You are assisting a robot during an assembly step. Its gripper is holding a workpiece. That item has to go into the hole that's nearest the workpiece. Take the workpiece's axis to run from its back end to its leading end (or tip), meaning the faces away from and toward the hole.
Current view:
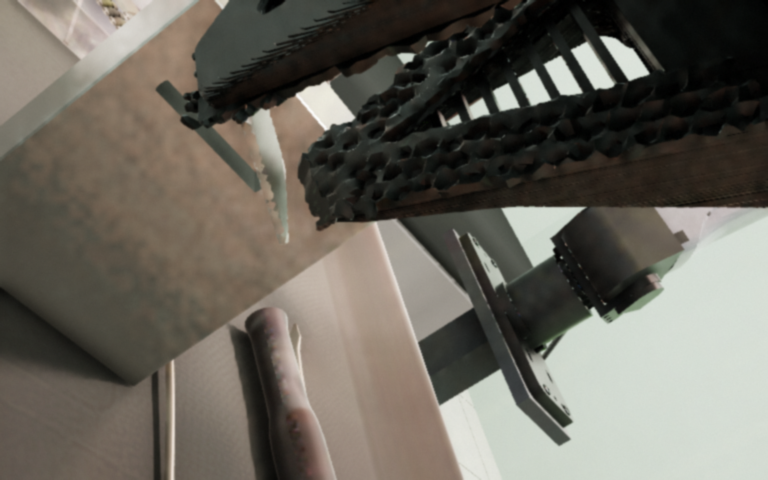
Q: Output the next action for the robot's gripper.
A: Tilt the workpiece's back end 16° to the near side, pivoting on its leading end. Twist it 27° counterclockwise, as seen from its back end. Shift the workpiece 9.0 mm left and 22.4 mm to the far side. Then slide it straight in.
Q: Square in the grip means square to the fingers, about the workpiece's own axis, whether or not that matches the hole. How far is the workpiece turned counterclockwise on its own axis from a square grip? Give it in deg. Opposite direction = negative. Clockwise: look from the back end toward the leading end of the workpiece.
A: -25
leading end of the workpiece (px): (263, 104)
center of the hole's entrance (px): (213, 138)
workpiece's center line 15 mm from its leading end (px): (264, 165)
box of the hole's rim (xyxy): [153, 78, 267, 193]
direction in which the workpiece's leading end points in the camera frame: [-0.11, -0.74, 0.66]
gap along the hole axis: 32.1 mm
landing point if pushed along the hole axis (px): (262, 42)
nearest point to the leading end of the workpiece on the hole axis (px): (204, 214)
